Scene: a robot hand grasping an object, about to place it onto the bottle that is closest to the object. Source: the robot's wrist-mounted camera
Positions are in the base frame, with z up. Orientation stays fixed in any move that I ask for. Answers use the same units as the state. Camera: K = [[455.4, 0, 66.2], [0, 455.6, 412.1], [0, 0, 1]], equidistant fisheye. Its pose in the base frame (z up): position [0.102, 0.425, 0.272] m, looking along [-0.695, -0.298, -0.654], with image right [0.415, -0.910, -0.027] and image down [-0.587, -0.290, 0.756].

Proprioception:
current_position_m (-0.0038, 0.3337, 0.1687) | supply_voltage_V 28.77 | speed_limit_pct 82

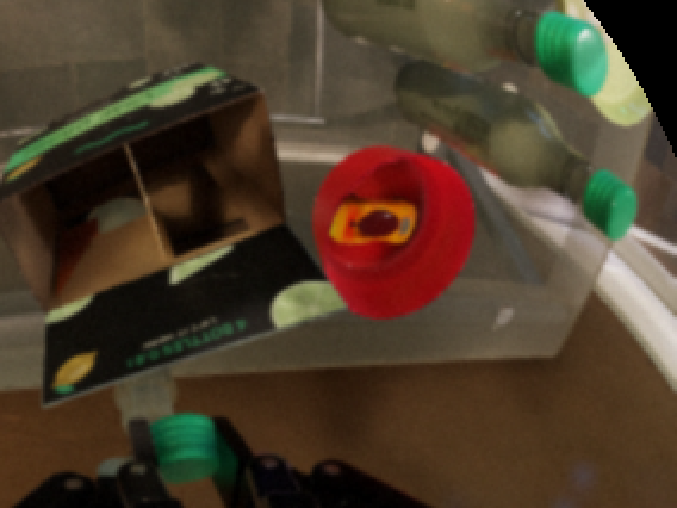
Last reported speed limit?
82%

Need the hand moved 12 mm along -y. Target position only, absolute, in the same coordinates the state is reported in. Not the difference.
(-0.0038, 0.3217, 0.1687)
